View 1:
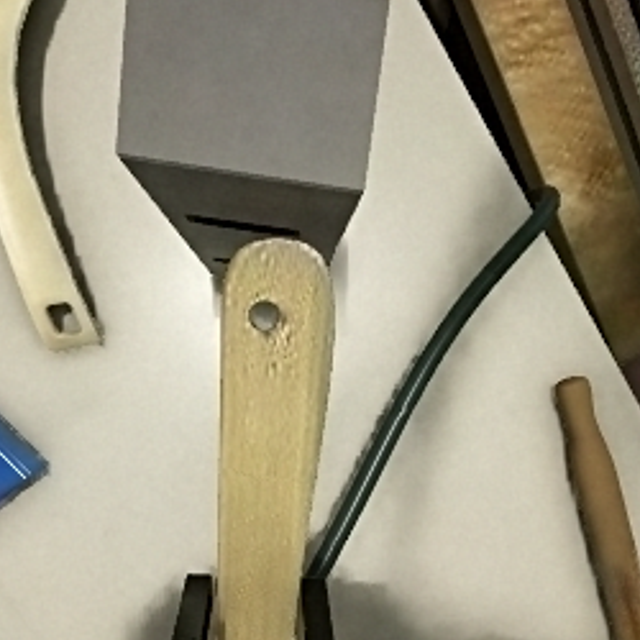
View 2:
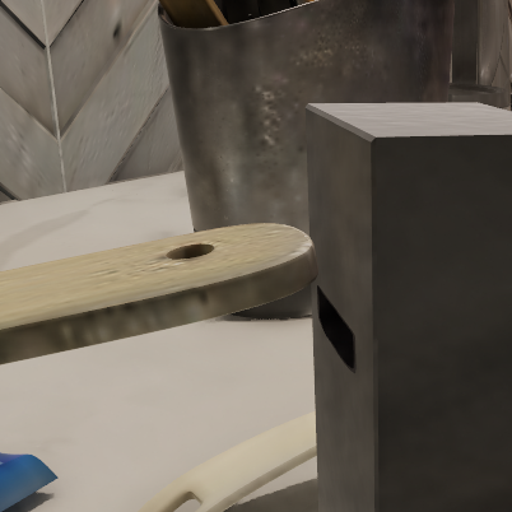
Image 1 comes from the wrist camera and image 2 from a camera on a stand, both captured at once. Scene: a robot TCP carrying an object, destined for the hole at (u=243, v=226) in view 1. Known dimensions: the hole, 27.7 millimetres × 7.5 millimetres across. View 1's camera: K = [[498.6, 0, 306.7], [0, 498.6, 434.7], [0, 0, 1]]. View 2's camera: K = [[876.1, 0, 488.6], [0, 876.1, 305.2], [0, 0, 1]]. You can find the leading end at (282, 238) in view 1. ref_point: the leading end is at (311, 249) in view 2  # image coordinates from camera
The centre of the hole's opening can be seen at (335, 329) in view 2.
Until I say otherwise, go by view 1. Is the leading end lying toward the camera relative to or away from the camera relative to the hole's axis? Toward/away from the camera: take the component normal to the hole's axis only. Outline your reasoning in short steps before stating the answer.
View 1: leading end at (282, 238), hole at (243, 226)
View 2: leading end at (311, 249), hole at (335, 329)
Let g be the gap along the axis, d the offset away from view 1's camera, and s the offset to the right in view 1
s ≈ 10.0 mm
In view 1 it looks 1.3 mm out along the axis: 0.97 g + 0.24 d - 0.01 s = 1.3
In view 2 it looks -13.2 mm across the axis (down is positive): 0.91 d + 0.41 s = -13.2
Solving: g = 6.1 mm, d = -19.0 mm
Answer: Toward
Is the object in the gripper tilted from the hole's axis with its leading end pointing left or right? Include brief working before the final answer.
Leading end at (282, 238)
50 mm back along its center line: (271, 439)
If it were straight, that would be at (258, 445)
The difference has a component of 13.7 px right
At about 3.88 px/mm, that's 13.7 / 3.88 = 3.5 mm
Its back end leans asin(3.5 / 50) = 4° that way, so its leading end points left
Answer: Left
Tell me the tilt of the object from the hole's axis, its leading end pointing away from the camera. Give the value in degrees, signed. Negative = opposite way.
-8
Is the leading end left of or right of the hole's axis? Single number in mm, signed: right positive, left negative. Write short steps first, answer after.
Leading end at (282, 238), hole at (243, 226)
Gap along the axis ≈ 6.0 mm
Pushed straight in, it lands at (285, 212)
Its miss has a component of 39.7 px right
Scale that way ≈ 3.99 px/mm
Offset = 39.7 / 3.99 = 9.9 mm
Answer: 9.9
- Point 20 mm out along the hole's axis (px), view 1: (235, 301)
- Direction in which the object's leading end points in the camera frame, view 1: [0.07, -0.96, -0.28]
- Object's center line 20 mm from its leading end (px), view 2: (184, 278)
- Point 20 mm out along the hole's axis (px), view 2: (221, 340)
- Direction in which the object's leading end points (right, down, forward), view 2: [0.89, -0.25, 0.37]
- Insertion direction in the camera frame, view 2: [0.92, -0.09, 0.37]
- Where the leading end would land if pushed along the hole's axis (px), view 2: (347, 247)
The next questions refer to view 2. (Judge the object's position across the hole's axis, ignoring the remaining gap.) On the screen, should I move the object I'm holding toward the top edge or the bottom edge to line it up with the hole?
bottom
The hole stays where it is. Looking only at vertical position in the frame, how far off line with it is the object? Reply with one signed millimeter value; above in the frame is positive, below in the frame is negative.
+13.9 mm
